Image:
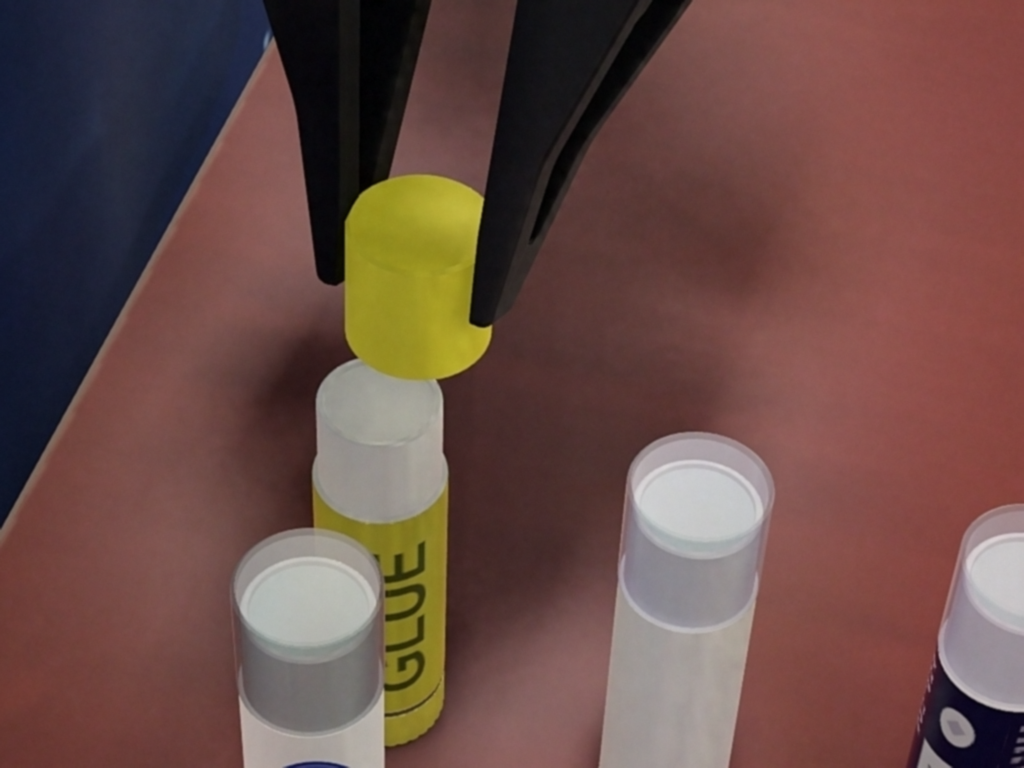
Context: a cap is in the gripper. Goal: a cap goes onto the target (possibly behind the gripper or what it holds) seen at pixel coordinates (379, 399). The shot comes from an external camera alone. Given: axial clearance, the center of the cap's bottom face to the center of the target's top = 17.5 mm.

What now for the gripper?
Move the cap 6.7 mm left. Then guide it straight on.
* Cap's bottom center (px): (418, 329)
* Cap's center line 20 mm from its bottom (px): (420, 243)
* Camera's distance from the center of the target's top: 44.9 cm
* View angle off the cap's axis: 45.7°
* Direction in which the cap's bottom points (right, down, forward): [-0.05, 0.70, 0.71]
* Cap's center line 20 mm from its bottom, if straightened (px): (419, 244)
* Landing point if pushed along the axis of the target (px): (417, 399)
